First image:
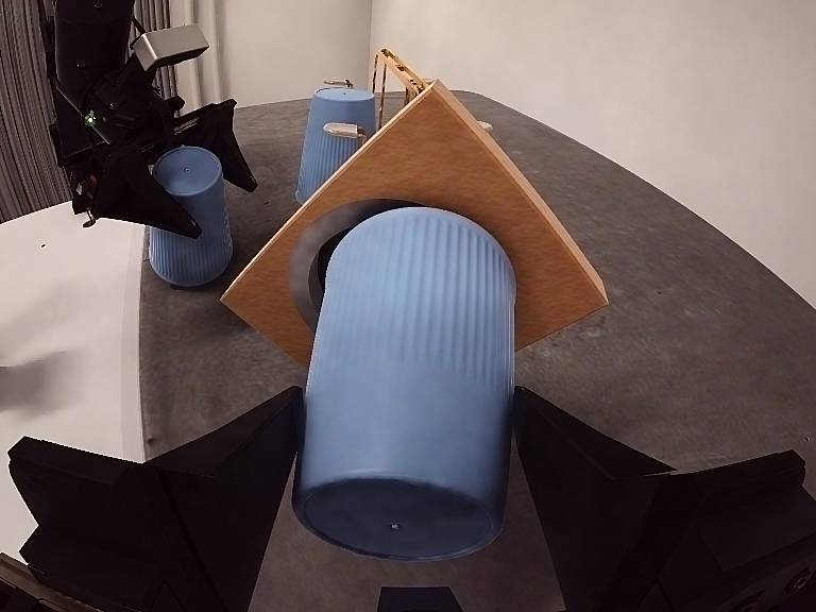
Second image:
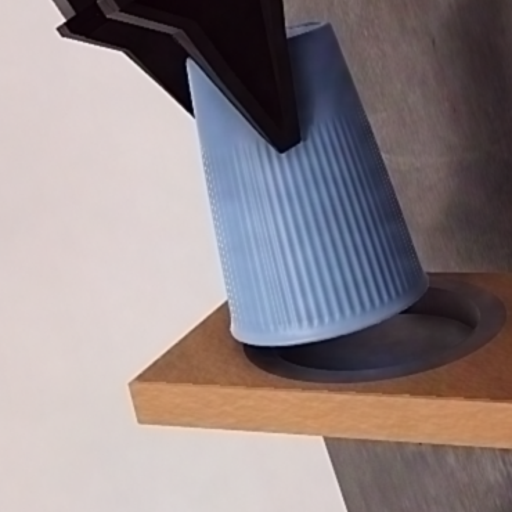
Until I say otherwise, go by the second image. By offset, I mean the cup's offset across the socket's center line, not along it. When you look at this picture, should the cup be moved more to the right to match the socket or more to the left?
right
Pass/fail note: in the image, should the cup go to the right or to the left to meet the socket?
To the right
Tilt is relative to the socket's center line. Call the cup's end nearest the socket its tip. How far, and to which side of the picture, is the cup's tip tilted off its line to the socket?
6° to the right
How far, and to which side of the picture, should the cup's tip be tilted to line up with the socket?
6° to the left
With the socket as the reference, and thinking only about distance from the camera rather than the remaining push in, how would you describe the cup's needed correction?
Closer to the camera
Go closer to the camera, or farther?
Closer.
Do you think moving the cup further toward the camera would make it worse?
No
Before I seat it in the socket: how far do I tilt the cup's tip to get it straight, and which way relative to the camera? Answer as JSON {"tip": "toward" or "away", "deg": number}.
{"tip": "away", "deg": 3}
